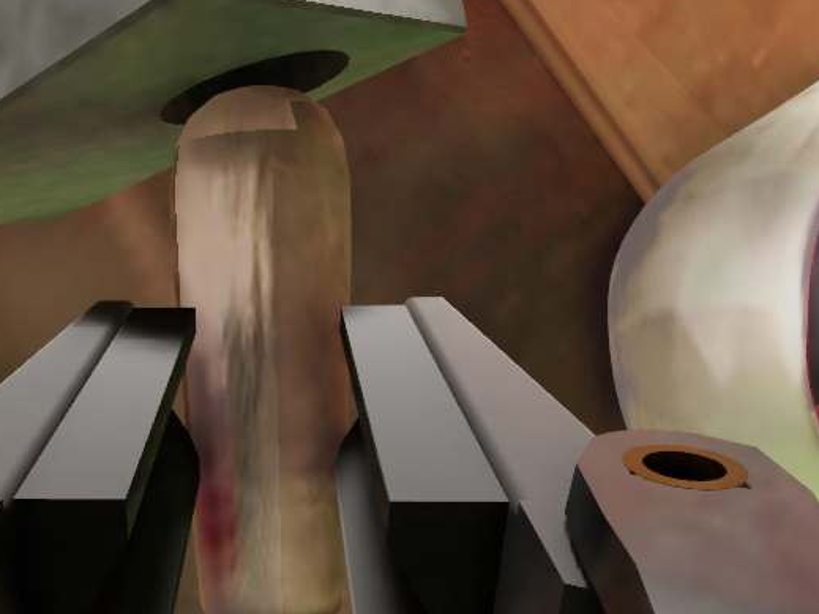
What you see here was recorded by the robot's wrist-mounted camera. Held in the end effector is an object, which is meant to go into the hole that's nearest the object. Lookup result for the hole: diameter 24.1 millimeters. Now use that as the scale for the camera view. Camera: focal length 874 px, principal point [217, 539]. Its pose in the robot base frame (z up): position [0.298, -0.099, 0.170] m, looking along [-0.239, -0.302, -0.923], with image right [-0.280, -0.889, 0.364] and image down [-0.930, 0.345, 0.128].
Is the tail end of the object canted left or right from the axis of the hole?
Left

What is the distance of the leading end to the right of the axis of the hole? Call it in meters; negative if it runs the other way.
0.0003

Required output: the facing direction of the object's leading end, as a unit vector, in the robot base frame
[0.97, -0.22, 0.09]

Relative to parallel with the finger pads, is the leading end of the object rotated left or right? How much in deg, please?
Left, 2°

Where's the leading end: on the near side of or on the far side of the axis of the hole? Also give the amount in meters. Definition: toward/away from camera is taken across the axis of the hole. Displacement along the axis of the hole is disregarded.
Near side, 0.0032 m

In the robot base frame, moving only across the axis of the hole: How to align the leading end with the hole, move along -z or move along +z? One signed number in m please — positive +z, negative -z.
-0.0030

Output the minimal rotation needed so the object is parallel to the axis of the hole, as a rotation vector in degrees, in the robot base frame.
[0, 5, 11]

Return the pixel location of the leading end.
[256, 92]

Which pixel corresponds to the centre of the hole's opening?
[253, 90]

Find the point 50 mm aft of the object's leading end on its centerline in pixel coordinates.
[268, 497]

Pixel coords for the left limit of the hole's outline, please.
[159, 119]

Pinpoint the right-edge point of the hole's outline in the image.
[350, 60]

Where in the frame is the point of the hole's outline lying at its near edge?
[247, 64]

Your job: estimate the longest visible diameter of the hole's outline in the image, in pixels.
198 px

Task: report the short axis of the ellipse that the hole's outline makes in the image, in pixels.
47 px

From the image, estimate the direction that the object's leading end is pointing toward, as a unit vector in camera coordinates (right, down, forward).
[-0.04, -0.97, -0.25]

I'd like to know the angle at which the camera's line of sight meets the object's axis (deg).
78°

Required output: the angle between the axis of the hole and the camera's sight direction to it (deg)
77°

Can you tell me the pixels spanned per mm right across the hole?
8.2

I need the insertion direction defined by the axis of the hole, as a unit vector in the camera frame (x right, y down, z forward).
[-0.25, -0.94, -0.23]

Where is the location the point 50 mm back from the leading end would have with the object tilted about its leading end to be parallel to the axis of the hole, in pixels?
[346, 487]

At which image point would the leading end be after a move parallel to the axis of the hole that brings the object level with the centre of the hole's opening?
[254, 83]

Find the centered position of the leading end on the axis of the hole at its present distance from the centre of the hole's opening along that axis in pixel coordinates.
[255, 99]
